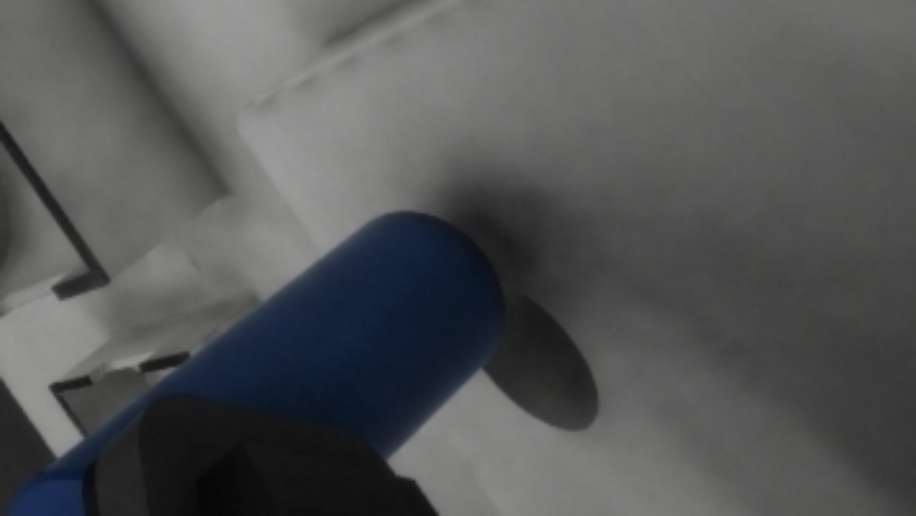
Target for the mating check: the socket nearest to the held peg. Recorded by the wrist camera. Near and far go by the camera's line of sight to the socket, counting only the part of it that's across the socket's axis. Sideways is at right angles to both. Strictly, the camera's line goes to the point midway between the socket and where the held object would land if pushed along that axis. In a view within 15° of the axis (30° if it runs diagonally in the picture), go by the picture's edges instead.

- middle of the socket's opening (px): (524, 355)
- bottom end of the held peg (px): (423, 294)
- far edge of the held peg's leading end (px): (370, 343)
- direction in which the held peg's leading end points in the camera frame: [0.52, -0.31, 0.80]
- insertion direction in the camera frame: [0.73, -0.53, 0.43]
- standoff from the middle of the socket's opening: 7.1 mm
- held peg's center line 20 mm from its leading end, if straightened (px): (260, 430)
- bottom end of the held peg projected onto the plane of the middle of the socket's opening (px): (478, 248)
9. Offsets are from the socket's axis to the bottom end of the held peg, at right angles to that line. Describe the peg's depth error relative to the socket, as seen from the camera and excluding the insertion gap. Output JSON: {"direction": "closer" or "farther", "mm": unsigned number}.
{"direction": "closer", "mm": 6.6}
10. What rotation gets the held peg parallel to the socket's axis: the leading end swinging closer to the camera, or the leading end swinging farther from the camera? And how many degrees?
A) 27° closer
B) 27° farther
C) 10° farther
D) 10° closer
A
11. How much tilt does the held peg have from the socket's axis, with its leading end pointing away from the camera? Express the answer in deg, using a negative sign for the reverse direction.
+27
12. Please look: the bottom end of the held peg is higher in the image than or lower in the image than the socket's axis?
higher
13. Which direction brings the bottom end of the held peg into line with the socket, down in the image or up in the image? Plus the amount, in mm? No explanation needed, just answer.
down, 9.9 mm
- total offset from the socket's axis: 11.9 mm
